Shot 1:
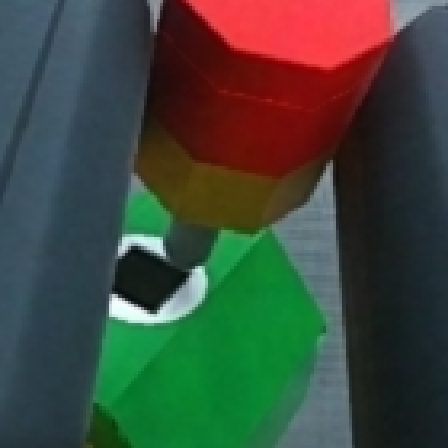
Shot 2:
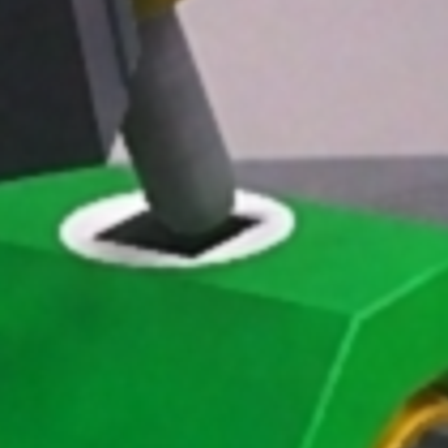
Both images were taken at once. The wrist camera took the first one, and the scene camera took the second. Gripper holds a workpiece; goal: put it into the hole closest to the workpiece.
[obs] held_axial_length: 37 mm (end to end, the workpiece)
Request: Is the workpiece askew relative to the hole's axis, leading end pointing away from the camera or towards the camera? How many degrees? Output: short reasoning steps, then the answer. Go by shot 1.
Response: If it were straight, the workpiece would be seen about 49° from end-on
It's seen about 34° from end-on
Its tail end leans 49 - 34 = 15° towards the camera, so its leading end points away from the camera
Answer: away, 15°

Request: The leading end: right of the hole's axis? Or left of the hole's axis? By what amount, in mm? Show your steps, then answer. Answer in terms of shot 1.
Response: Leading end at (183, 256), hole at (143, 276)
Gap along the axis ≈ 1.6 mm
Pushed straight in, it lands at (182, 268)
Its miss has a component of 37.0 px right
Scale that way ≈ 9.79 px/mm
Offset = 37.0 / 9.79 = 3.8 mm
Answer: right, 3.8 mm

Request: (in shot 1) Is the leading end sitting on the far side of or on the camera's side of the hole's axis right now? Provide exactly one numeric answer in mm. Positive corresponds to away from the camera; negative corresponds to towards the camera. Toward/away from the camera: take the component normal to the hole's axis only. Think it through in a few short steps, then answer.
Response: Shot 1: leading end at (183, 256), hole at (143, 276)
Shot 2: leading end at (203, 221), hole at (176, 226)
Let g be the gap along the axis, d the offset away from shot 1's camera, and s the offset to the right in shot 1
s ≈ 3.8 mm
In shot 1 it looks 2.5 mm out along the axis: 0.74 g + 0.67 d - 0.02 s = 2.5
In shot 2 it looks 1.4 mm across the axis (right is positive): 0.98 d - 0.18 s = 1.4
Solving: g = 1.6 mm, d = 2.1 mm
Answer: 2.1
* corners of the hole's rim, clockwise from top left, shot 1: (97, 280), (134, 246), (188, 273), (152, 310)
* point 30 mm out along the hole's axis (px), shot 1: (177, 7)
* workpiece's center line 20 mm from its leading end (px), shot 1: (229, 132)
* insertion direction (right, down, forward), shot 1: [-0.13, 0.81, 0.57]
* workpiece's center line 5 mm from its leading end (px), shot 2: (172, 138)
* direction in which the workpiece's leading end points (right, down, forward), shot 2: [0.36, 0.88, 0.32]
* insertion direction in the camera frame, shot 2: [0.07, 0.95, 0.31]
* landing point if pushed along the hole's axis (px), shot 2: (205, 249)

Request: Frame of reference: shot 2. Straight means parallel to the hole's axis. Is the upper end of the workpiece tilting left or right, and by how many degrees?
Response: Left, 17 degrees

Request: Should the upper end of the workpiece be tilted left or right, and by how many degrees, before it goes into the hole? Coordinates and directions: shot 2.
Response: Right, 17 degrees
